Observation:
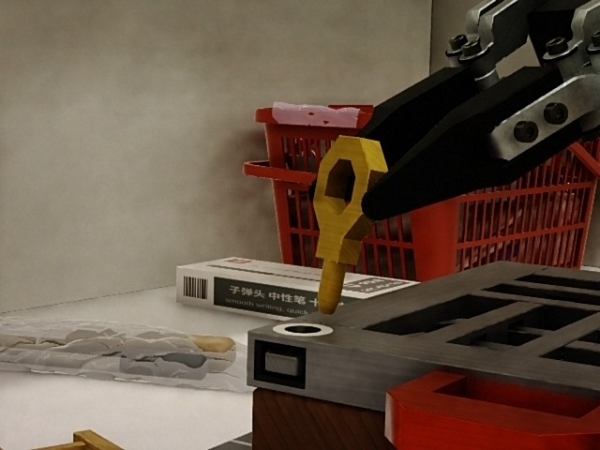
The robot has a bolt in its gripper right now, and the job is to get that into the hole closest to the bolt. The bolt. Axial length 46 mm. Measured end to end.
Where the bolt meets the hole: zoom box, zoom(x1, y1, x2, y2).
zoom(230, 190, 410, 370)
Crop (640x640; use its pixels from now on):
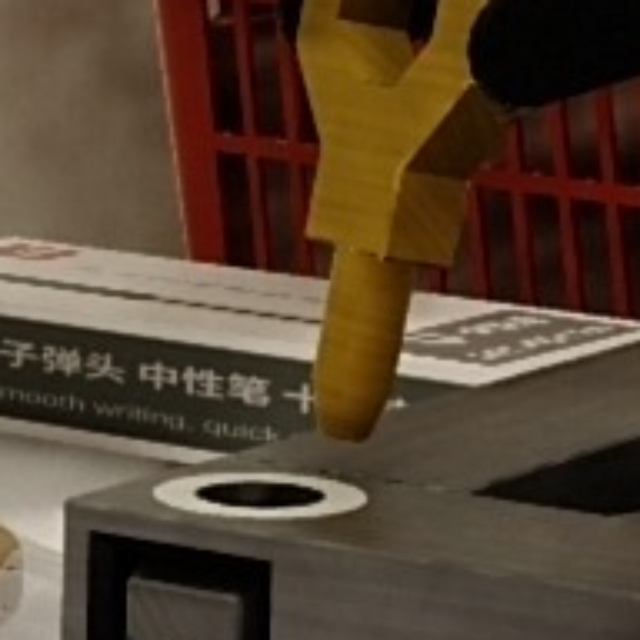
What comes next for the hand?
Swing the bolt's tail end 9 deg to the left and 5 deg toward the viewer, pivoting on its leading end. Move the bolt 5.7 mm to the left and 7.5 mm toward the viewer. Then guide it straight in.
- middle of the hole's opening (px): (260, 495)
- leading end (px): (342, 437)
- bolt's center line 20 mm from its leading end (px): (394, 164)
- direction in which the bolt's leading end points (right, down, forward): [-0.19, 0.98, 0.04]
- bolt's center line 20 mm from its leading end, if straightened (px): (349, 162)
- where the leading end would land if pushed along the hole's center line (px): (341, 475)
